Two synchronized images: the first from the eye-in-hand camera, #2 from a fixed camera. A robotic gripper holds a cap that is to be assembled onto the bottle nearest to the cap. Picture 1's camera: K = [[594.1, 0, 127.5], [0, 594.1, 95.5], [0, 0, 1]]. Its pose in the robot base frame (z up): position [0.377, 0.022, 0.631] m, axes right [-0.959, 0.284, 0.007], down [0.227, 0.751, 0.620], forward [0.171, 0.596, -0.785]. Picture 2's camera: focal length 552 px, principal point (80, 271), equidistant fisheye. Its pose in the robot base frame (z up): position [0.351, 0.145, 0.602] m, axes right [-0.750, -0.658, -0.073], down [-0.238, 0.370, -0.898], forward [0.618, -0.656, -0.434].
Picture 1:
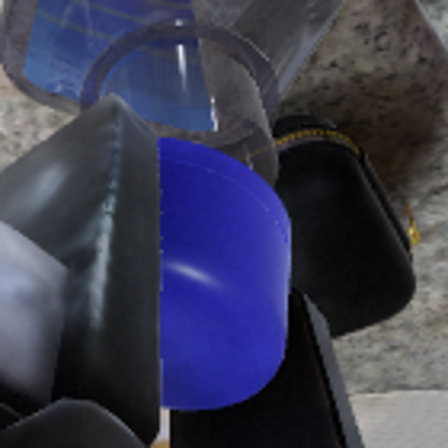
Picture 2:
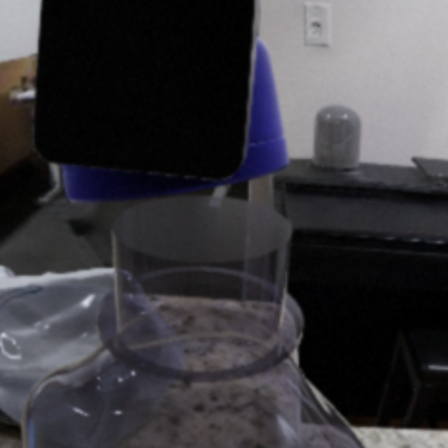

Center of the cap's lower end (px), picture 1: (171, 223)
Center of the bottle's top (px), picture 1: (186, 176)
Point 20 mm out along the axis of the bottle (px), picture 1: (201, 305)
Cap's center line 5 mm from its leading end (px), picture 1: (164, 253)
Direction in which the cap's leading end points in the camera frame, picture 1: [0.23, -0.59, 0.77]
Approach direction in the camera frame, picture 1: [-0.01, -0.62, 0.78]
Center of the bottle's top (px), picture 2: (202, 223)
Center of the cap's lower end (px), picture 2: (178, 180)
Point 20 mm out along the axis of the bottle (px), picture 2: (201, 80)
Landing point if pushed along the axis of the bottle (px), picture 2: (178, 223)
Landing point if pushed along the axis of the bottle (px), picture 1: (168, 188)
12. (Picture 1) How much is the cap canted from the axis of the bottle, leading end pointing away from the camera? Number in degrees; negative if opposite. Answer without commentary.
+2
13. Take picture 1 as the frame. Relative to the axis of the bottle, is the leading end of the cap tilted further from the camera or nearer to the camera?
Further
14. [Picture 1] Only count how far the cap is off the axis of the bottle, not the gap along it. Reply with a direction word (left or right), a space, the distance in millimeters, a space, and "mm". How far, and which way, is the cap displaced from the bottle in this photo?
left 3 mm
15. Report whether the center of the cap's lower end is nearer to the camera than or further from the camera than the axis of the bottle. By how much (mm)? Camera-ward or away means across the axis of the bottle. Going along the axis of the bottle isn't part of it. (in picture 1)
Further, 2 mm
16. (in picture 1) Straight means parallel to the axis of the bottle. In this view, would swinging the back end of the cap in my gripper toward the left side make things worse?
Yes
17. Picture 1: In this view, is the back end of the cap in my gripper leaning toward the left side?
Yes
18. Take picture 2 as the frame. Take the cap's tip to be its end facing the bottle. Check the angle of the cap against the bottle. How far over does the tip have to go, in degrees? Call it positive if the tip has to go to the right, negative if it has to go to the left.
-9°
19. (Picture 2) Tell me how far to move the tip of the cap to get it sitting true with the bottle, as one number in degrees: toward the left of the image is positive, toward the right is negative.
9°
